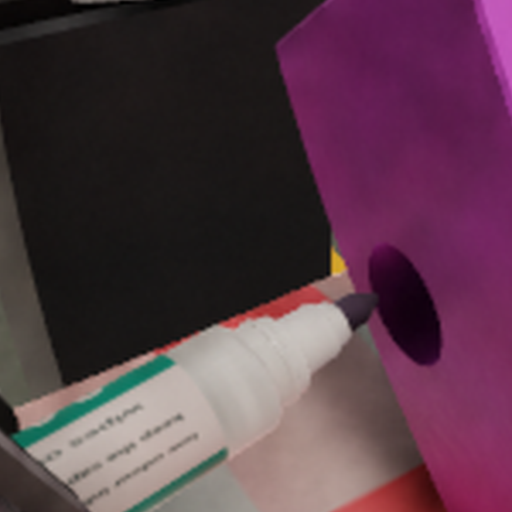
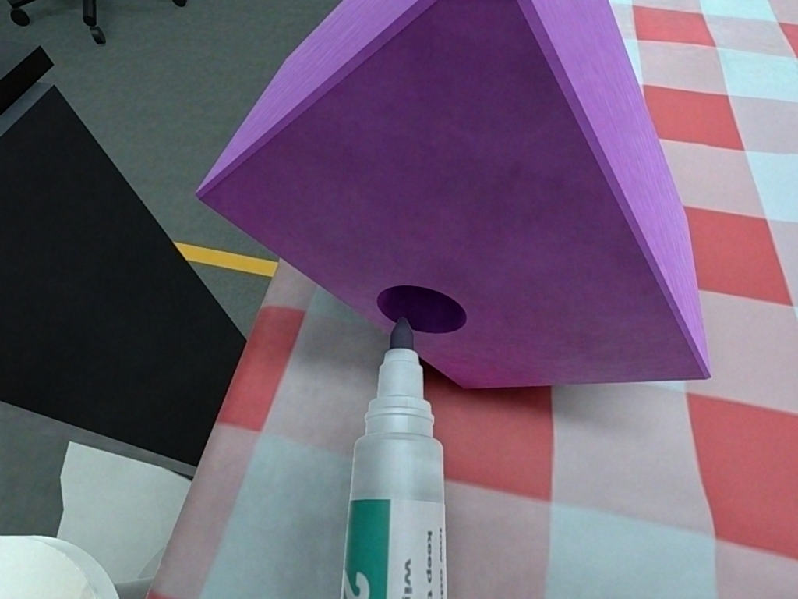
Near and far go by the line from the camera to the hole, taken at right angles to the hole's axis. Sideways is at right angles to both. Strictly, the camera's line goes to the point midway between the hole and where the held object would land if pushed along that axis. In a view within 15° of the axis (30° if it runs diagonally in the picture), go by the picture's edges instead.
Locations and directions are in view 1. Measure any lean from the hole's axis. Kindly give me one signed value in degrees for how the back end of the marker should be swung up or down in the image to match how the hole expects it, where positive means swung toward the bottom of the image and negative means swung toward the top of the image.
-8°

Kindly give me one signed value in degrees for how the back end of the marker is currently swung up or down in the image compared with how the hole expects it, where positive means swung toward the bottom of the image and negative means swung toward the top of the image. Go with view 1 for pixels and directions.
+8°

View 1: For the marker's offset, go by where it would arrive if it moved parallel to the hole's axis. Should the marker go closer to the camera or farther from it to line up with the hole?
Closer

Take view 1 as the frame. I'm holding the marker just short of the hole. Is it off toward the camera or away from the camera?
It's off away from the camera.

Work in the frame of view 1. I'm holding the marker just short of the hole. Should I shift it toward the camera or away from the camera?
I should shift it toward the camera.

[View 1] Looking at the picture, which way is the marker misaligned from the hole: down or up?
Up

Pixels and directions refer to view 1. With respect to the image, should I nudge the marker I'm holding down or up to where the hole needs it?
down

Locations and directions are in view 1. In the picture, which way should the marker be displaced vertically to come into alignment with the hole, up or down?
Down

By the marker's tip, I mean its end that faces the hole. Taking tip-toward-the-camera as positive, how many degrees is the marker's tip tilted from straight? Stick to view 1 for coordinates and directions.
-9 degrees

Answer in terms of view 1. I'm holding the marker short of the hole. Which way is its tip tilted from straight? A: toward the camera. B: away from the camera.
B
